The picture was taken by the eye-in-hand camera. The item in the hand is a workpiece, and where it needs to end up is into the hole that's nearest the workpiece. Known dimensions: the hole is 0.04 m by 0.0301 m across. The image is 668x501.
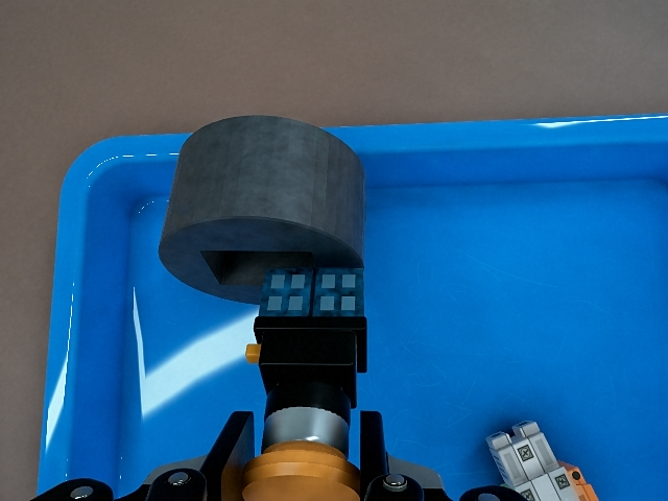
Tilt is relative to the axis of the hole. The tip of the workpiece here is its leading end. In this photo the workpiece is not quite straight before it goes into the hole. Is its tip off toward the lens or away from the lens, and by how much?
Away from the lens, 17°

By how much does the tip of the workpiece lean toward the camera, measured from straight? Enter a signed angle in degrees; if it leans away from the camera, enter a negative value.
-17°

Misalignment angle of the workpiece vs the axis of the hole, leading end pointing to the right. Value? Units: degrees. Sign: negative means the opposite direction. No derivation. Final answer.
+2

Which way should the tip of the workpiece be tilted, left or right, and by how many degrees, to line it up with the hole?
Left, 2 degrees

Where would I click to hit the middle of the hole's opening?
(262, 269)

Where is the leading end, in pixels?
(317, 280)

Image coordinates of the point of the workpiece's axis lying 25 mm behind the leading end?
(313, 336)

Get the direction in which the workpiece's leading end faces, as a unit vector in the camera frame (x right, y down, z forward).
[0.04, -0.72, 0.69]

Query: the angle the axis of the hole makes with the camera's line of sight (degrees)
65°

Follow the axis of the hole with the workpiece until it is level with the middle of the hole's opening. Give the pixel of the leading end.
(318, 273)

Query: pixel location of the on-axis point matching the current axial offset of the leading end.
(261, 277)
